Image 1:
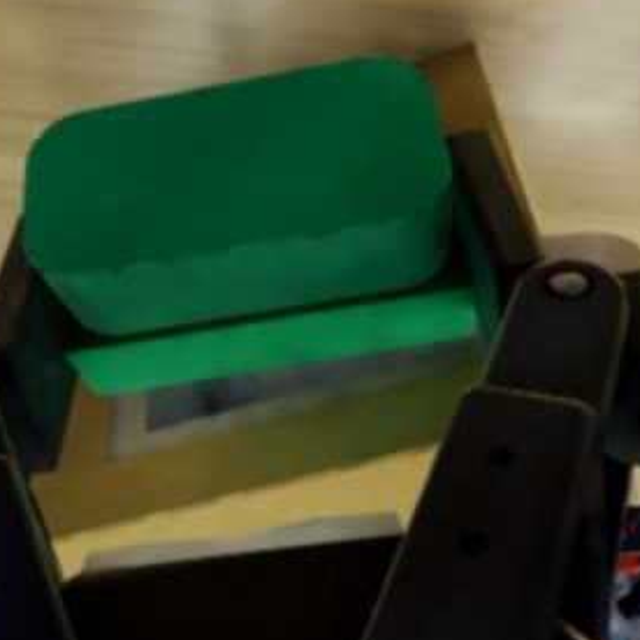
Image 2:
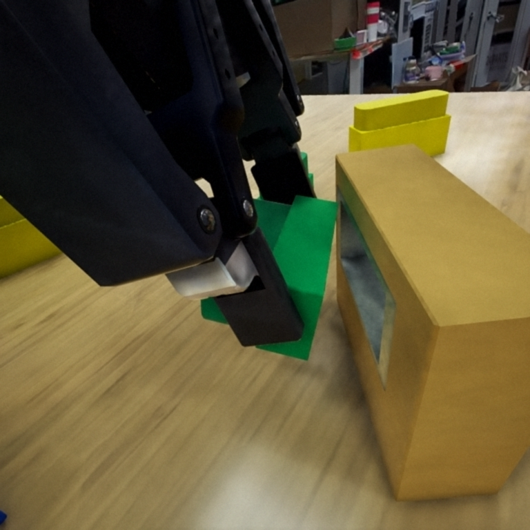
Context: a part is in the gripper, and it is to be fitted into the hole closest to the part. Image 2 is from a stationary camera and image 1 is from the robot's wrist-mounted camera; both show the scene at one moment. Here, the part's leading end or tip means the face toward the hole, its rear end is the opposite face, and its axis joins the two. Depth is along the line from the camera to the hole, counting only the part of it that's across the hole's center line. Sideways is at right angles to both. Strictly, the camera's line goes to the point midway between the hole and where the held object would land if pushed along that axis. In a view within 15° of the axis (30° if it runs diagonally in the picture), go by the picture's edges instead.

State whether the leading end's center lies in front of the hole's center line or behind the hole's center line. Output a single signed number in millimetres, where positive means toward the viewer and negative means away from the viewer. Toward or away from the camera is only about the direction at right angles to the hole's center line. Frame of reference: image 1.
1.5

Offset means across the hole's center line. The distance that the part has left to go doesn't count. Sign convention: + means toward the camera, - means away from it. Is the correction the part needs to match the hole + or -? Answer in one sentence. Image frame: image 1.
The correction is -.

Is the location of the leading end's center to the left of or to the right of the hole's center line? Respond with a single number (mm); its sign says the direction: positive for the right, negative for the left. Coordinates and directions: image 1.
-1.1

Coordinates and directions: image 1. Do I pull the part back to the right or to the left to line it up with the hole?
right

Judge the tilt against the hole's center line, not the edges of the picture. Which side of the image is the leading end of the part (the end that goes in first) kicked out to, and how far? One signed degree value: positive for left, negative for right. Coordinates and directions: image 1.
8.0°

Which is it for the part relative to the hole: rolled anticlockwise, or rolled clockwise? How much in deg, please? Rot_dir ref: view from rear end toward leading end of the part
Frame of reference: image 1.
anticlockwise, 0.3°

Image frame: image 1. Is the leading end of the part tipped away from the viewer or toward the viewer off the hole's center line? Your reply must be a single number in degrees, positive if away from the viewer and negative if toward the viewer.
17.7

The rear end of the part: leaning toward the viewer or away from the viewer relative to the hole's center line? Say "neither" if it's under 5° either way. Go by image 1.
toward

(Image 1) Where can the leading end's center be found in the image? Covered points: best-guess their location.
[270, 281]

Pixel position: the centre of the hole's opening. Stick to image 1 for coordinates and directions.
[300, 310]

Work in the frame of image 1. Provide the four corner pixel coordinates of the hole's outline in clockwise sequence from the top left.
[152, 289], [452, 190], [491, 336], [144, 433]

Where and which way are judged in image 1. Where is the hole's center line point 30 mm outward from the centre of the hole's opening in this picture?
[226, 213]

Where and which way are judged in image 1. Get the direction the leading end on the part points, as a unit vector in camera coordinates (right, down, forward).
[0.19, 0.57, 0.80]

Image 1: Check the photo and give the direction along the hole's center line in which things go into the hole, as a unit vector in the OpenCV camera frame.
[0.45, 0.65, 0.61]

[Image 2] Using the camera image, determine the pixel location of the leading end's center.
[324, 272]

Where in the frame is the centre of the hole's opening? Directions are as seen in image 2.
[357, 271]

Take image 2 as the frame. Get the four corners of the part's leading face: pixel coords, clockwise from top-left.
[338, 201], [324, 294], [307, 362], [325, 259]

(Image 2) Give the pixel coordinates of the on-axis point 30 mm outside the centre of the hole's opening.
[281, 280]

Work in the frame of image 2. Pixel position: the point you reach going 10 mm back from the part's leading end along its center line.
[299, 267]

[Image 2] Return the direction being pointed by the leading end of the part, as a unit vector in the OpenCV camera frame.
[0.97, 0.20, -0.15]

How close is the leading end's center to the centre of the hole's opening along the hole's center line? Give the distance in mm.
12.6 mm

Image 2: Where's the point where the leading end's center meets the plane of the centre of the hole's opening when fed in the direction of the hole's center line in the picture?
[357, 268]

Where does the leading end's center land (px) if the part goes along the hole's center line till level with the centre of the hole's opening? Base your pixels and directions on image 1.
[300, 318]

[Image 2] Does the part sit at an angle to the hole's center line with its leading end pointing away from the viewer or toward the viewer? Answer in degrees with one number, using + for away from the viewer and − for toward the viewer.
-4.5

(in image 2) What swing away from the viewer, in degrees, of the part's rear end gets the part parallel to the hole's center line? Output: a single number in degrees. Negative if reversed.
-4.5
